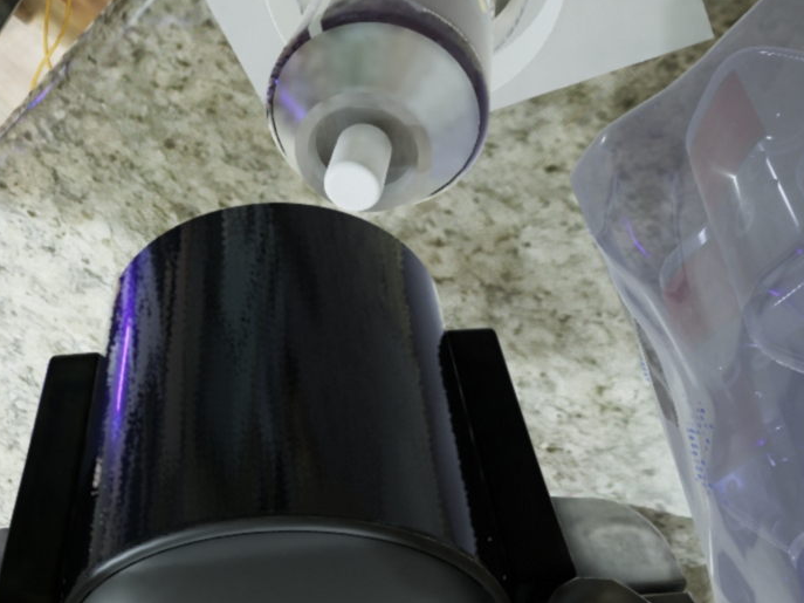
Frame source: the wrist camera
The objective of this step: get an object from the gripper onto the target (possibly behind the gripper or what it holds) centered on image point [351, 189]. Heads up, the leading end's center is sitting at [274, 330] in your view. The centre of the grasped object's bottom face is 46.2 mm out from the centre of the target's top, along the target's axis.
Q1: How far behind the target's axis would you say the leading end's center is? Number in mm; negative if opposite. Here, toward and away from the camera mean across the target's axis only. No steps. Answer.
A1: -1.1

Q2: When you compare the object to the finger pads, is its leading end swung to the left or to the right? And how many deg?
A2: right, 1 deg

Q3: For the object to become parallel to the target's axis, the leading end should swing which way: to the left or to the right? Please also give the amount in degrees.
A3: right, 16 deg

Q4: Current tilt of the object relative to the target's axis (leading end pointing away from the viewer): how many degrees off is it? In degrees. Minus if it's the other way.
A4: -1

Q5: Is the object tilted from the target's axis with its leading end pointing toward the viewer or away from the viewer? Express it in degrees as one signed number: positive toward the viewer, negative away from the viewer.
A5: 1

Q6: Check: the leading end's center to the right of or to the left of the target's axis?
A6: left

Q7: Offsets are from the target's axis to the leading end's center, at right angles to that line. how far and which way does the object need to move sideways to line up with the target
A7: 5.4 mm right

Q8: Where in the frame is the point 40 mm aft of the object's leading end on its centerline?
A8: [282, 583]

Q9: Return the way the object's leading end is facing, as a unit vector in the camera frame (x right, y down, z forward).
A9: [0.00, -0.59, 0.81]

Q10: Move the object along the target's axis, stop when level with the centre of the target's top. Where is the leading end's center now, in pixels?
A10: [327, 176]

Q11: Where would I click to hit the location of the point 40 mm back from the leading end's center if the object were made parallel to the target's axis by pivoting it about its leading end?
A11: [194, 558]
